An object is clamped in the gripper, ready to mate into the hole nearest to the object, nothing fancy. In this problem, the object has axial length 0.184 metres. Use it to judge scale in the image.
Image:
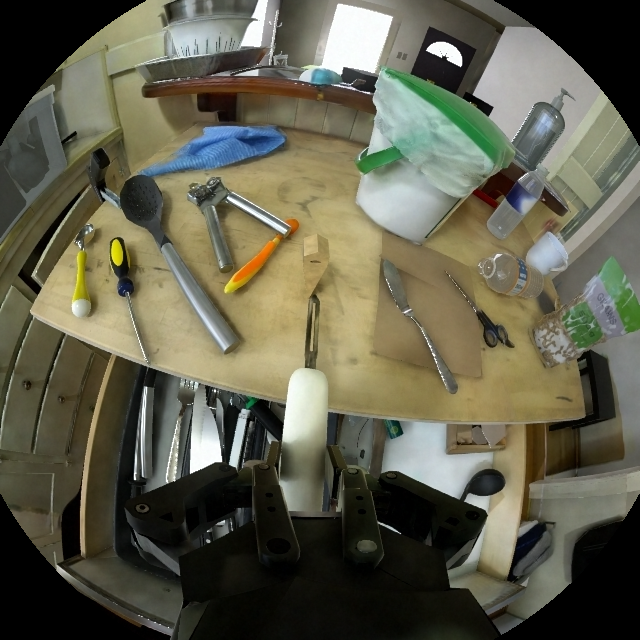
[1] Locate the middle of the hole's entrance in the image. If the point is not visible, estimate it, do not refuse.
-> [316, 261]
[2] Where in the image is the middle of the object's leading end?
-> [315, 294]
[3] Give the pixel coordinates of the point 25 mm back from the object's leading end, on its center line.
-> [312, 318]
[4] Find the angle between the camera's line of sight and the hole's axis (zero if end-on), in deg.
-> 50
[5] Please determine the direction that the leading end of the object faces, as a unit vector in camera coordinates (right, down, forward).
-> [0.06, -0.85, 0.52]
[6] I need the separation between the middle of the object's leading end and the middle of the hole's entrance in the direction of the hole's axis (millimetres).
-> 33.4
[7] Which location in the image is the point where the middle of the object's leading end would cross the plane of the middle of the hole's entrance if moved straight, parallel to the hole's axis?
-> [313, 264]
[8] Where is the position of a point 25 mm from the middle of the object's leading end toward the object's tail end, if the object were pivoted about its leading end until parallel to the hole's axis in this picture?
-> [316, 319]
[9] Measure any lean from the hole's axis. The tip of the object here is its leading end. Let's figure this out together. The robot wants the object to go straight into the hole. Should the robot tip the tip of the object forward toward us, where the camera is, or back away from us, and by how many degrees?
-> Forward toward us, 5 degrees.
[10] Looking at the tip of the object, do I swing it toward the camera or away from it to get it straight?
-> Toward
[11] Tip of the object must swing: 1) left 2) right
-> 1
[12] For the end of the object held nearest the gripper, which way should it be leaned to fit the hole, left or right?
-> right
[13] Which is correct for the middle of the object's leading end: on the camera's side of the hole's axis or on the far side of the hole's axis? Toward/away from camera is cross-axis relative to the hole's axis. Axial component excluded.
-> far side
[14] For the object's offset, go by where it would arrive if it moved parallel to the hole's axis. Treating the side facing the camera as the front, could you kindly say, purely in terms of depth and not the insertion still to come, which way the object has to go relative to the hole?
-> Toward the front
